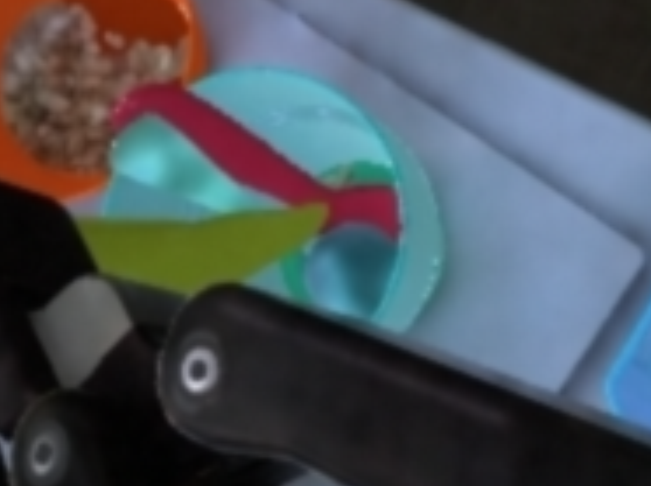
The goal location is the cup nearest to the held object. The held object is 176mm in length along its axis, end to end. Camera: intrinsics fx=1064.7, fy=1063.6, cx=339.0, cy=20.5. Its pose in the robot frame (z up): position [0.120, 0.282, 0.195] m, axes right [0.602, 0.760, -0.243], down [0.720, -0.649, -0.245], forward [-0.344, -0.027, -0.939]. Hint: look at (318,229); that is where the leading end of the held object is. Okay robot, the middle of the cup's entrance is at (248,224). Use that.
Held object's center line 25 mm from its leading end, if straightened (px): (290,223)

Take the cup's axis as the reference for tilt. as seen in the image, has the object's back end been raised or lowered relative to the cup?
it's been lowered.

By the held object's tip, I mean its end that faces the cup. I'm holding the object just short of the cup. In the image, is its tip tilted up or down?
Up

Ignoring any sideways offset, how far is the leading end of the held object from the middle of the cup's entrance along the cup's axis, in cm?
Unclear at this size: roughly 0.00 to 2.60 cm. A closer look would help.

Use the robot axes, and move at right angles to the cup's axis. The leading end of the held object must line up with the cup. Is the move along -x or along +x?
-x
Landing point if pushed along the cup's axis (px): (325,231)

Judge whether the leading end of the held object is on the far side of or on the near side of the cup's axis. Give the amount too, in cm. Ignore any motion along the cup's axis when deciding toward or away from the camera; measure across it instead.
2.12 cm to the near side

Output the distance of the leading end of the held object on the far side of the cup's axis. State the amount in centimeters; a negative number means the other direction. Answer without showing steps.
-2.12

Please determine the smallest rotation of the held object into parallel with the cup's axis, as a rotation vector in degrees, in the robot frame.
[-7, -1, 0]
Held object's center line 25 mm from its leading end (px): (281,233)

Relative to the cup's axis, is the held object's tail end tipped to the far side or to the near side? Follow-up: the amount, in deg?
4 degrees to the far side

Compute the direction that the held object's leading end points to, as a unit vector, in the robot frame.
[-0.01, 0.13, -0.99]
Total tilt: 7 degrees
